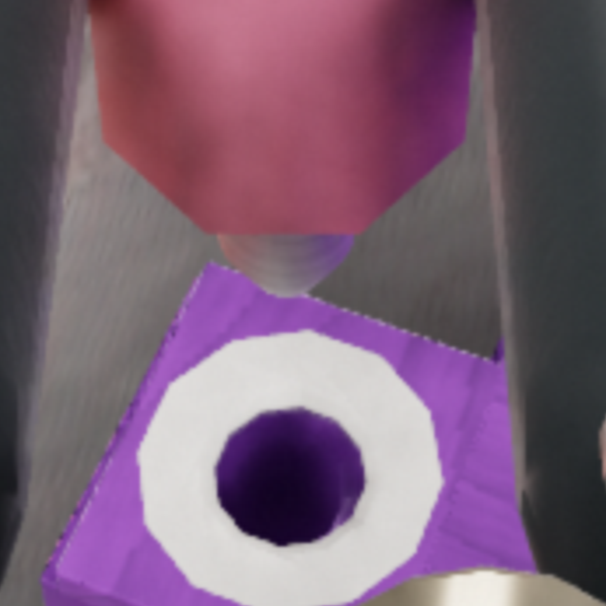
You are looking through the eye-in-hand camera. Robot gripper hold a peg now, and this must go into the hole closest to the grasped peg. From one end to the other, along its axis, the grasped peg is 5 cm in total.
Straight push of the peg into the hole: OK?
Not yet. Move the peg 3.9 mm toward the camera. Then slide it straight in.
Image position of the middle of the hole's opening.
(290, 467)
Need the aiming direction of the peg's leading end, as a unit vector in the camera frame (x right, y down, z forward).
[-0.03, 0.63, 0.78]
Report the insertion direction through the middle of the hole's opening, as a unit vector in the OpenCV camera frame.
[-0.03, 0.64, 0.77]
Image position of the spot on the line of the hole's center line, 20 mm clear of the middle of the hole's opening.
(287, 314)
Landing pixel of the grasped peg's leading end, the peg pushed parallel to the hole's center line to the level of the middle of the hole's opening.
(289, 410)
